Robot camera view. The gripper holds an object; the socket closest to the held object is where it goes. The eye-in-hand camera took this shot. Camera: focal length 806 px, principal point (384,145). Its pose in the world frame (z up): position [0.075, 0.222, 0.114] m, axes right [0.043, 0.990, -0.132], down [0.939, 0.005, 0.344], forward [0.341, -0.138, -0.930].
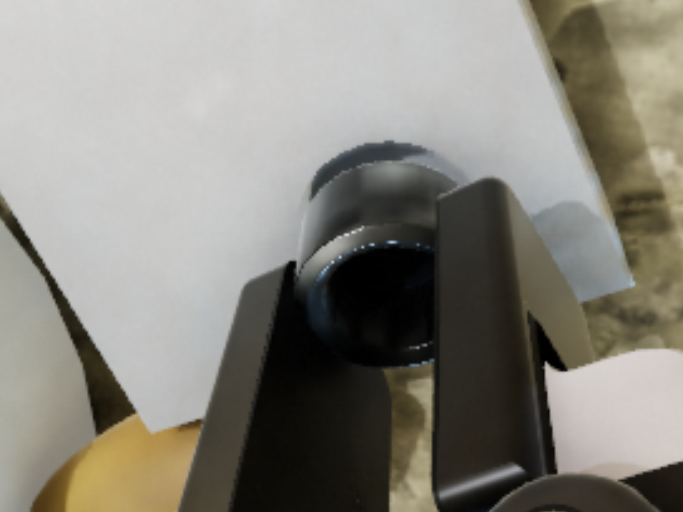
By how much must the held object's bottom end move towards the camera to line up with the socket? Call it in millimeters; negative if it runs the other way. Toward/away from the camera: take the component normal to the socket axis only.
-4.4
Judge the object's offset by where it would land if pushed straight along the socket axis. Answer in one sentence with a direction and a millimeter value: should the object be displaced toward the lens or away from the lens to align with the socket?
It should be displaced 4.4 mm away from the lens.
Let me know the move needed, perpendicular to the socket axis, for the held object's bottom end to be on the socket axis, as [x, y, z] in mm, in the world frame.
[4.2, -1.2, 0.0]
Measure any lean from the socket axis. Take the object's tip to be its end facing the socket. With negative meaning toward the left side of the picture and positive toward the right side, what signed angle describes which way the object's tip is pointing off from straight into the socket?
-9.6°
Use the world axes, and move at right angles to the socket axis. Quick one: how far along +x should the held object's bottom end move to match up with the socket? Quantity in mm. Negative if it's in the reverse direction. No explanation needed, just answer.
4.2
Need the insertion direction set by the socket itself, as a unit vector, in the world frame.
[0.00, 0.00, -1.00]
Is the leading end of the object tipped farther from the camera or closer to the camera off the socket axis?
Closer
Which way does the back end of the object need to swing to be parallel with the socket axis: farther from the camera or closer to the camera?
Closer
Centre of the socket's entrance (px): (391,230)
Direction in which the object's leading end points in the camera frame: [0.01, -0.53, 0.85]
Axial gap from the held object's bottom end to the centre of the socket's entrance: 9.1 mm
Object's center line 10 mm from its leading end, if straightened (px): (378,276)
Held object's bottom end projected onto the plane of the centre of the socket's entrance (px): (400,199)
